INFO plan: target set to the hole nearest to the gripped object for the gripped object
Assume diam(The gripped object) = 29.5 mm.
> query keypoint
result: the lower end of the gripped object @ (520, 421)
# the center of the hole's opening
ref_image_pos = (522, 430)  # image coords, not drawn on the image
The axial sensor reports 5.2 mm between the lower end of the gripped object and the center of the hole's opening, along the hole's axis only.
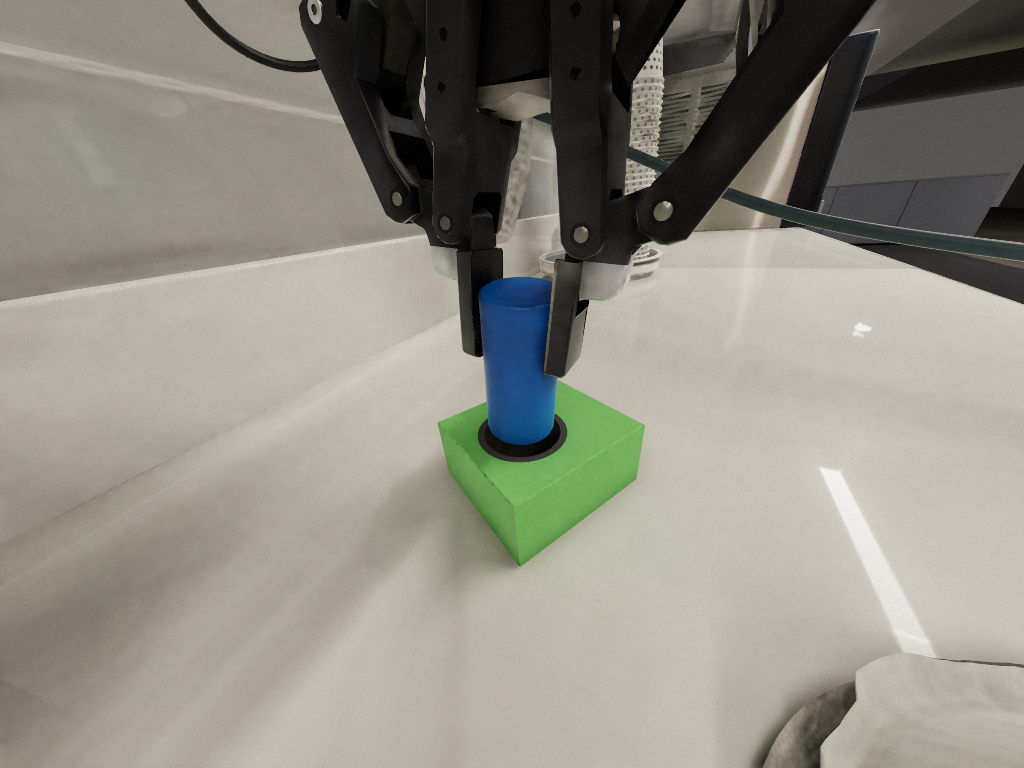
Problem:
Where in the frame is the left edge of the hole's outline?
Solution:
(484, 433)

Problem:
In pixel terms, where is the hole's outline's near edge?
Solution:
(524, 457)

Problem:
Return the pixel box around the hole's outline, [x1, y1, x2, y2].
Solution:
[484, 409, 560, 456]

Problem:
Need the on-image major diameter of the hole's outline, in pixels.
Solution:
76 px

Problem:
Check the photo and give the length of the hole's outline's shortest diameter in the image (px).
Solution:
47 px

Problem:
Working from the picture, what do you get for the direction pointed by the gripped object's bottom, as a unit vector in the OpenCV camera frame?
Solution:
[0.01, 0.80, 0.60]

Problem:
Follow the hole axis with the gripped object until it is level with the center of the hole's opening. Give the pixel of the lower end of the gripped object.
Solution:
(521, 430)

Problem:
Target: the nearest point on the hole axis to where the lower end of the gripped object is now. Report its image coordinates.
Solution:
(521, 421)

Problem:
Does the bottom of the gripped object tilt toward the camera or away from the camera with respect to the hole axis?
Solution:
Away

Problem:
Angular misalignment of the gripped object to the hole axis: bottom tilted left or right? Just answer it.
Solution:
Left

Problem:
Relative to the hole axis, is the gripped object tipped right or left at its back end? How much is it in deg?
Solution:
Right, 3 degrees

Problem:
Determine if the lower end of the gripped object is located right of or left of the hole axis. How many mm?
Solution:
Left, 0.3 mm
